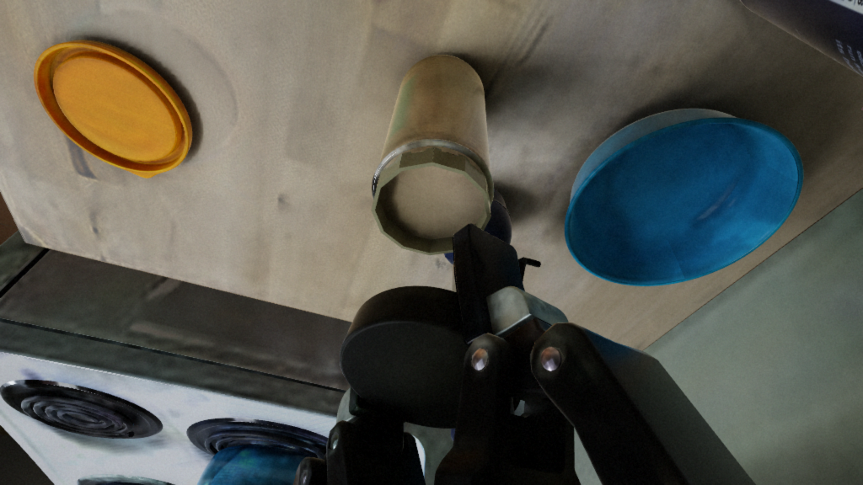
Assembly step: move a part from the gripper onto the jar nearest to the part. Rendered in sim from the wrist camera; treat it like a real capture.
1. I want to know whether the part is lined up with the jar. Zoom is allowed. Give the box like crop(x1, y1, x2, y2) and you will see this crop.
crop(280, 80, 640, 440)
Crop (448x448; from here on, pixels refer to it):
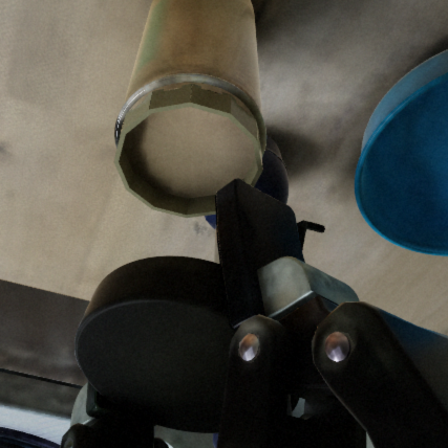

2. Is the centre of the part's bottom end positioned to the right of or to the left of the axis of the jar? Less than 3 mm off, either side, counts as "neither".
right

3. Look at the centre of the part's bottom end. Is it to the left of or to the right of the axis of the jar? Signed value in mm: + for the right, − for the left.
4

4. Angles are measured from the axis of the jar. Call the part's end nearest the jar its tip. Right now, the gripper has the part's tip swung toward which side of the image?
Right

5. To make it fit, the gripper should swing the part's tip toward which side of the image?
Left

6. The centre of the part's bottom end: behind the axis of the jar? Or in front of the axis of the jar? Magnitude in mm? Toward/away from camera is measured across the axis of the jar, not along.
12 mm behind

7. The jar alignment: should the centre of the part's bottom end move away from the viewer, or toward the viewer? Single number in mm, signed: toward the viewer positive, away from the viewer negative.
12

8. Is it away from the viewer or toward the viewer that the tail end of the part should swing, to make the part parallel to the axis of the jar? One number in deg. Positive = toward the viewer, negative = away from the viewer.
-5.9

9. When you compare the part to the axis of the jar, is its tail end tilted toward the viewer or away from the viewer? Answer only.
toward

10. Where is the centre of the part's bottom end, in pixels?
(189, 329)

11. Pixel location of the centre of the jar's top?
(187, 165)

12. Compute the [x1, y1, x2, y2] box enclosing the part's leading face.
[93, 254, 291, 389]

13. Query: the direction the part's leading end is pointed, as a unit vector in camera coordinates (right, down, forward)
[0.20, -0.60, 0.78]

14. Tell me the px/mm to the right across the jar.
3.4

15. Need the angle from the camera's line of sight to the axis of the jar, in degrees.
40.0

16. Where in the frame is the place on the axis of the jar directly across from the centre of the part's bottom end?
(175, 298)

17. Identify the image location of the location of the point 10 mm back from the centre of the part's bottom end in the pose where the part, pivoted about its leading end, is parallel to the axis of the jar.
(186, 366)

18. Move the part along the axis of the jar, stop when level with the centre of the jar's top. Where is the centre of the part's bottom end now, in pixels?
(198, 197)
